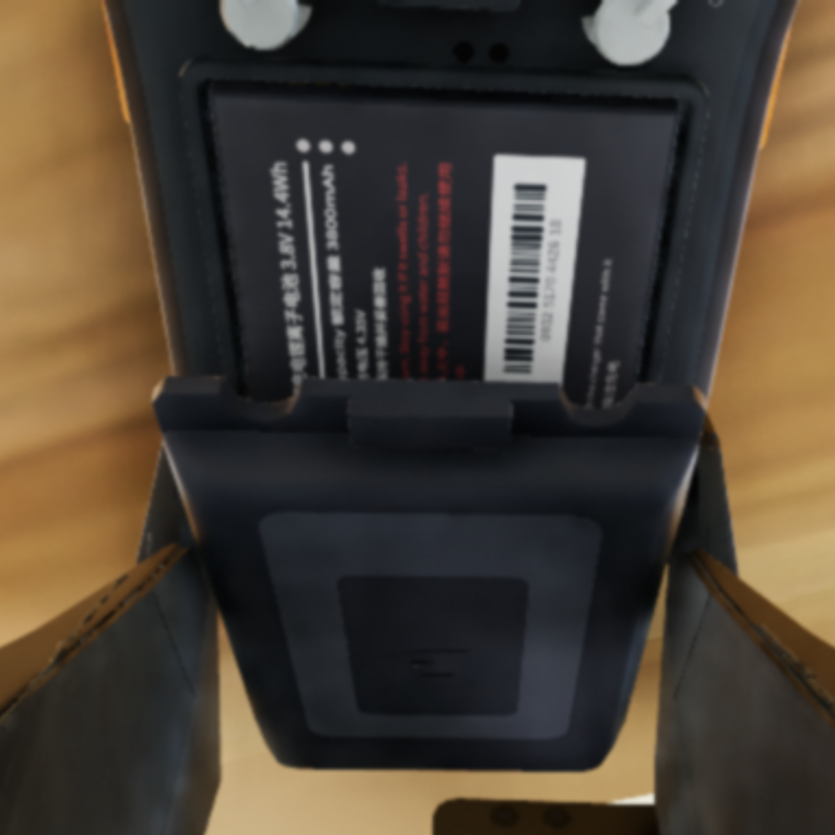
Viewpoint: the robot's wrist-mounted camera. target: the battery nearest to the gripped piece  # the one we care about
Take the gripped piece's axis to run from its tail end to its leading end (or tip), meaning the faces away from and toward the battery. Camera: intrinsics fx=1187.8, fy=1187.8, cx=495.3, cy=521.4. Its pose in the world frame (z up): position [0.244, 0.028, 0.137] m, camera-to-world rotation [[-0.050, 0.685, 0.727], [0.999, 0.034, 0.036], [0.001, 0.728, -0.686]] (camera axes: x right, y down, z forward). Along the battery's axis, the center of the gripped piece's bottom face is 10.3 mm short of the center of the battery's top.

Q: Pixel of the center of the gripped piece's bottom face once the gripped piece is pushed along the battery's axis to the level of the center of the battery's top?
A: (439, 541)
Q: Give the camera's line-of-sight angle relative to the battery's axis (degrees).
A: 40°
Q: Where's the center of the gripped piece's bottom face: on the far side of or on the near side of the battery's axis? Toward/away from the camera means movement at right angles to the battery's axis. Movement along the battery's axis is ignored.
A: Far side
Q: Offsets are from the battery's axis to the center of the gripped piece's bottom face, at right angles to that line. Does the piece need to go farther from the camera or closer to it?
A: Closer to the camera, by 30 mm.
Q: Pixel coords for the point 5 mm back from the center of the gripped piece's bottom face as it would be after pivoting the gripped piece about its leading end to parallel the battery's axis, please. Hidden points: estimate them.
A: (436, 625)
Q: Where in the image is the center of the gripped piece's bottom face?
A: (437, 596)
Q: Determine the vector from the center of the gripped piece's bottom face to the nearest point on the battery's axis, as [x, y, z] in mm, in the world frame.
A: [-30.1, 0.0, 0.0]
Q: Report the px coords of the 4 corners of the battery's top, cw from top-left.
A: (205, 93), (690, 115), (607, 576), (269, 566)
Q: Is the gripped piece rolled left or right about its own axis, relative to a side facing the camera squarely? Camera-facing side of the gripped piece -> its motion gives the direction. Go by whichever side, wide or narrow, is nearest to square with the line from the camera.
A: Left
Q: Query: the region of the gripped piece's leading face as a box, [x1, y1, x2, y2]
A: [147, 373, 711, 736]
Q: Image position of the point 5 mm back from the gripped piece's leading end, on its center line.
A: (436, 628)
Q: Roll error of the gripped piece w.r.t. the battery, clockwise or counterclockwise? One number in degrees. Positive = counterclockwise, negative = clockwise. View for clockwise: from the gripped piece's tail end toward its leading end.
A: 1
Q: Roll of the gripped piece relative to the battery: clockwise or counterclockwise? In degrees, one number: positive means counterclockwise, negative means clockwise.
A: 1
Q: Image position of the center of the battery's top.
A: (443, 379)
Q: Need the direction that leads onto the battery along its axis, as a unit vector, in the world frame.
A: [0.00, 0.00, -1.00]
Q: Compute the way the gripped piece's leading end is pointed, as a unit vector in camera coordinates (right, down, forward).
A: [0.00, -0.82, 0.57]
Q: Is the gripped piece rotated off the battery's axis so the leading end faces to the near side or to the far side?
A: Near side
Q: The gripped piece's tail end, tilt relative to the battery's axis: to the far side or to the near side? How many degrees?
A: Far side, 9°
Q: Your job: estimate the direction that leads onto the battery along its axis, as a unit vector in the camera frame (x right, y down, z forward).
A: [0.00, -0.73, 0.69]
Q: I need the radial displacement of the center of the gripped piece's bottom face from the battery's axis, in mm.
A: 30 mm
